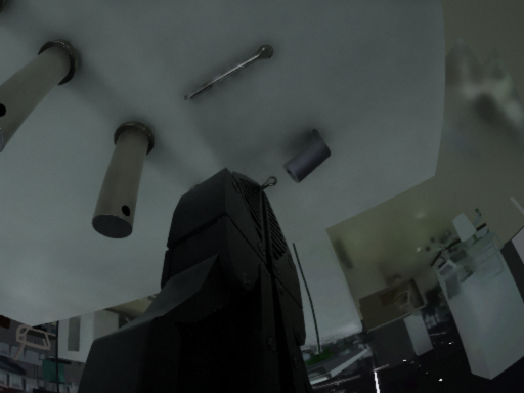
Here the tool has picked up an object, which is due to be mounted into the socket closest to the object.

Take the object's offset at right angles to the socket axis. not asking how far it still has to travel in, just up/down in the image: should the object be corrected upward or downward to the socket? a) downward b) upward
a
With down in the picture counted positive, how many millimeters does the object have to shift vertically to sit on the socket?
4.1 mm
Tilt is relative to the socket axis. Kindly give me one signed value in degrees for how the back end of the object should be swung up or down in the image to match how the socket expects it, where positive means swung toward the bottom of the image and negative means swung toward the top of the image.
+5.7°
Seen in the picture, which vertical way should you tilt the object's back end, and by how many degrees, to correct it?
Down, 5.7°
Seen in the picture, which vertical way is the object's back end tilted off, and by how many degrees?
Up, 5.7°
